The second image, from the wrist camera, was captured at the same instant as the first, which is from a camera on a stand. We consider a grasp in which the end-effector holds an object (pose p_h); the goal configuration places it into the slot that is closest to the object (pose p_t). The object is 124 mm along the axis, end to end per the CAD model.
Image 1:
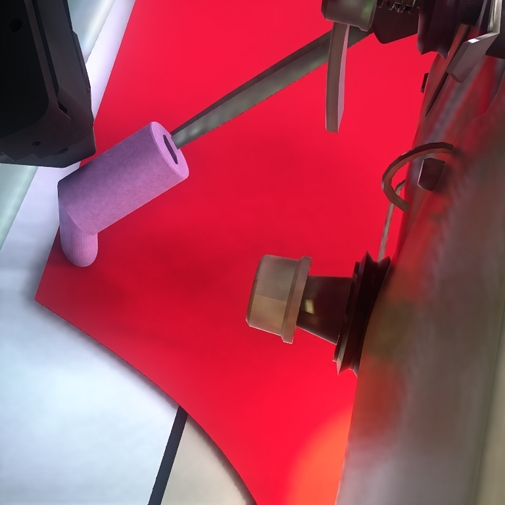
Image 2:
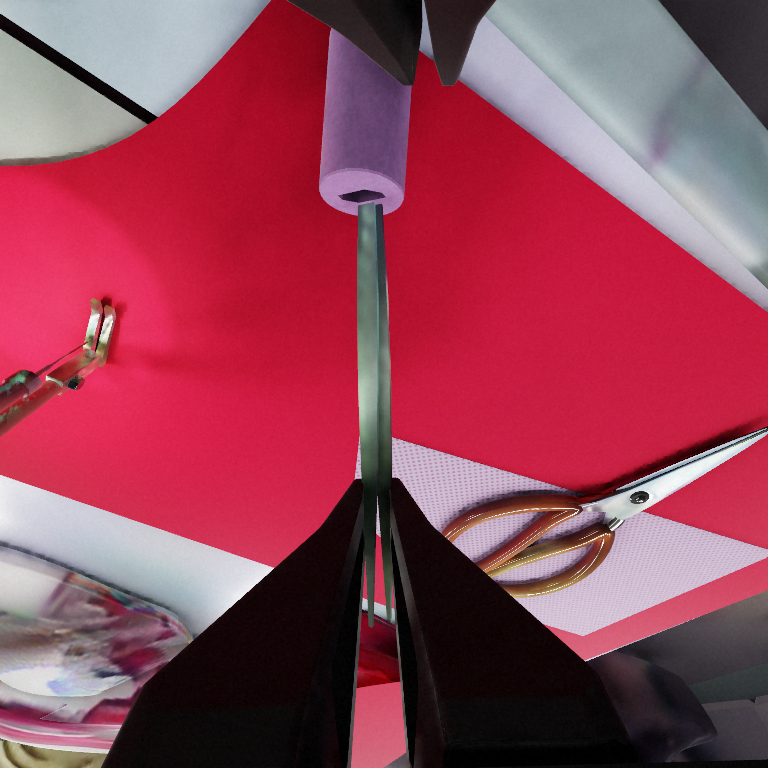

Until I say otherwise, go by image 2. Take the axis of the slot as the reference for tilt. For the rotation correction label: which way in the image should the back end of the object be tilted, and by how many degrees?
Left, 5.6°

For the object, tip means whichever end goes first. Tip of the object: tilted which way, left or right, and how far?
5.6° to the left

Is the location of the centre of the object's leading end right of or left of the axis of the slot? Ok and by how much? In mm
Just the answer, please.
right, 2.4 mm

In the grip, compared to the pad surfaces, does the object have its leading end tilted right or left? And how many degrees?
left, 0.4 degrees

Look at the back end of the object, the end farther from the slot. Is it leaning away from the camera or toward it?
Away

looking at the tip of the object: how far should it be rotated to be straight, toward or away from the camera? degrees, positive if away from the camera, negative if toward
+5.8°

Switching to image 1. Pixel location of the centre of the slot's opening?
x=170, y=149

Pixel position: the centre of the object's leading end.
x=173, y=141

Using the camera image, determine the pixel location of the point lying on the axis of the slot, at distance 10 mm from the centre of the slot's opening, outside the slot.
x=193, y=134

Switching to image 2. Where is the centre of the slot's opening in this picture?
x=361, y=196

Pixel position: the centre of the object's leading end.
x=370, y=203

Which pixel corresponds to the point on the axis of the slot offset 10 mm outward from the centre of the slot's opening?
x=359, y=232

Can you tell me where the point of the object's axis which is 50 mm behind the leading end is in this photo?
x=374, y=386

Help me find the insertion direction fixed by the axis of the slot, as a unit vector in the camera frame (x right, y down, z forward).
[0.07, -1.00, 0.01]

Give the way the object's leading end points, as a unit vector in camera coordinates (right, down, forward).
[-0.02, -1.00, -0.10]

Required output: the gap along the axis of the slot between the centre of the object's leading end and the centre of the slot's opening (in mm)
1.9 mm

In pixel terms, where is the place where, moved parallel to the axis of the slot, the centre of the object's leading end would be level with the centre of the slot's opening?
x=370, y=196

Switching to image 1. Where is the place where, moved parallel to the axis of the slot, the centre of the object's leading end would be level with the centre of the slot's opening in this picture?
x=168, y=144

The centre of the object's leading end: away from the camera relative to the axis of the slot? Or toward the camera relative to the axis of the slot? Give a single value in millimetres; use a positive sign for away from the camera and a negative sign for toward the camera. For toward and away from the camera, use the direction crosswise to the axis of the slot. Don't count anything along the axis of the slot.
+1.6

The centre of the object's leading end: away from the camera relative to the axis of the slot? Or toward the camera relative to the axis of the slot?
away
